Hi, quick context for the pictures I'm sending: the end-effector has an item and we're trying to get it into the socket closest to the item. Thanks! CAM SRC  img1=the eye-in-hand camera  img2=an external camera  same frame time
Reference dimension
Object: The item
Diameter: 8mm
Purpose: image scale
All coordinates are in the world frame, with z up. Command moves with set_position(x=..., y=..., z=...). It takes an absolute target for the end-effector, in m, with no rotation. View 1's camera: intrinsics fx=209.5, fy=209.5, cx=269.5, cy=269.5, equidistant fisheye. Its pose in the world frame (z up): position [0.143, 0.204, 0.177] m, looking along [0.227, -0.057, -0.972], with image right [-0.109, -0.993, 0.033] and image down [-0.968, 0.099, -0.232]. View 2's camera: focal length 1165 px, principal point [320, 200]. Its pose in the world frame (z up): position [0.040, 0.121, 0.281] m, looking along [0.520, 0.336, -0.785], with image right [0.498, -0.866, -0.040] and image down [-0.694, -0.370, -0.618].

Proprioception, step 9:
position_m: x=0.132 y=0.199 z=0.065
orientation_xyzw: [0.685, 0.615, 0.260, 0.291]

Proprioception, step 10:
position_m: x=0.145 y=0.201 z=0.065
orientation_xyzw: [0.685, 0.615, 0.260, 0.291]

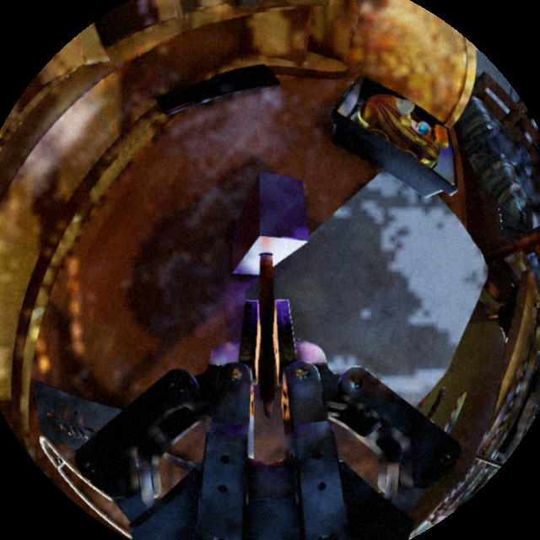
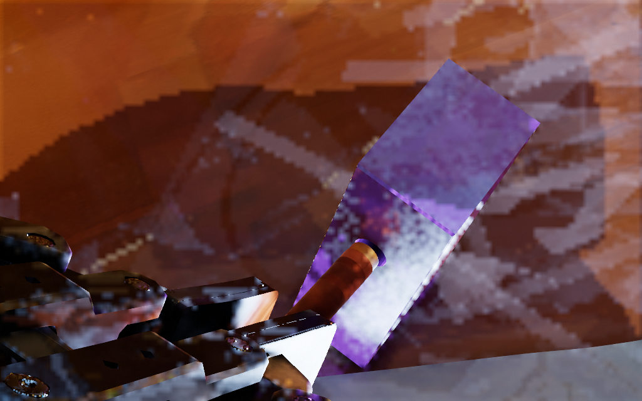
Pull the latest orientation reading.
[0.685, 0.615, 0.260, 0.291]
